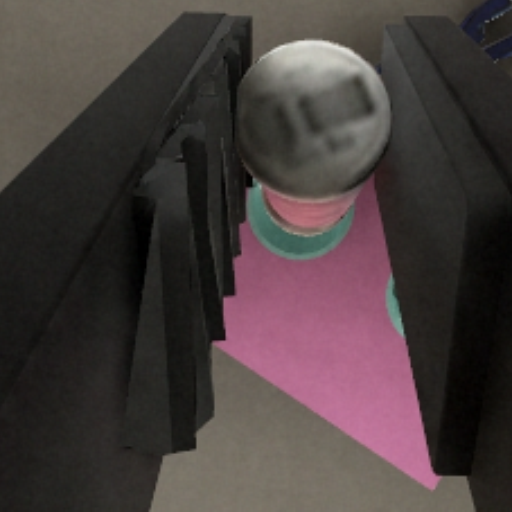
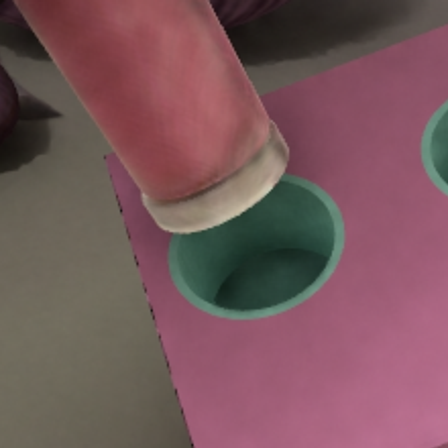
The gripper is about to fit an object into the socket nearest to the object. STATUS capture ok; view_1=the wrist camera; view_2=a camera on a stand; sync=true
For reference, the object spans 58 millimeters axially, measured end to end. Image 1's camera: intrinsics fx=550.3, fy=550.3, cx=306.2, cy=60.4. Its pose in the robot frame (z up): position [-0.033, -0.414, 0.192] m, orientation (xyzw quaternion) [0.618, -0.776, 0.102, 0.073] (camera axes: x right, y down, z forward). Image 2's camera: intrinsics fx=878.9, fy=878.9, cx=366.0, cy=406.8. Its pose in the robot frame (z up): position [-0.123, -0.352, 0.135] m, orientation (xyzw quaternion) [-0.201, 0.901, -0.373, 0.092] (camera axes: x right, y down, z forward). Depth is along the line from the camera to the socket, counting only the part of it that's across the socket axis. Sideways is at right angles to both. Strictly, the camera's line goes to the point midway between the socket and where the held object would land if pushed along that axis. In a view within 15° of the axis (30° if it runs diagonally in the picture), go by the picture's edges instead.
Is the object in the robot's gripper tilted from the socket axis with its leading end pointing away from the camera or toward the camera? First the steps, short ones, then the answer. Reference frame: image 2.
If it were straight, the object would be seen about 46° from end-on
It's seen about 67° from end-on
Its rear end leans 67 - 46 = 21° away from the camera, so its leading end points toward the camera
So: Toward

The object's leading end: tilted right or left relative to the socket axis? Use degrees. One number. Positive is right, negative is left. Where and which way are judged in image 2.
+8

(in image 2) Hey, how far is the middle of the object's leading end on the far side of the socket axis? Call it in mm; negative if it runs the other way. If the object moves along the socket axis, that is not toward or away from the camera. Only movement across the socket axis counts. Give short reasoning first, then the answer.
Image 2: leading end at (223, 186), socket at (255, 242)
Image 1: leading end at (308, 186), socket at (300, 205)
Let g be the gap along the axis, d the offset away from image 2's camera, and s the offset to the right in image 2
s ≈ -1.2 mm
In image 2 it looks 8.5 mm out along the axis: 0.67 g + 0.74 d + 0.01 s = 8.5
In image 1 it looks -4.3 mm out along the axis: 0.26 g - 0.92 d + 0.27 s = -4.3
Solving: g = 6.0 mm, d = 6.0 mm
So: +6.0

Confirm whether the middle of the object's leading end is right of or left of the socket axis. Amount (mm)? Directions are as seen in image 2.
Left, 1.2 mm
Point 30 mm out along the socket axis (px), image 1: (288, 249)
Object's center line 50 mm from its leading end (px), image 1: (312, 129)
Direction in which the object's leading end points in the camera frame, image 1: [-0.01, 0.37, 0.93]
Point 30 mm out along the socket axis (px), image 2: (184, 66)
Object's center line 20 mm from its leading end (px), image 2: (142, 50)
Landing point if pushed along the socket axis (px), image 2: (235, 215)
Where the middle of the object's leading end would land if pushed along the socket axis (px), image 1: (309, 180)
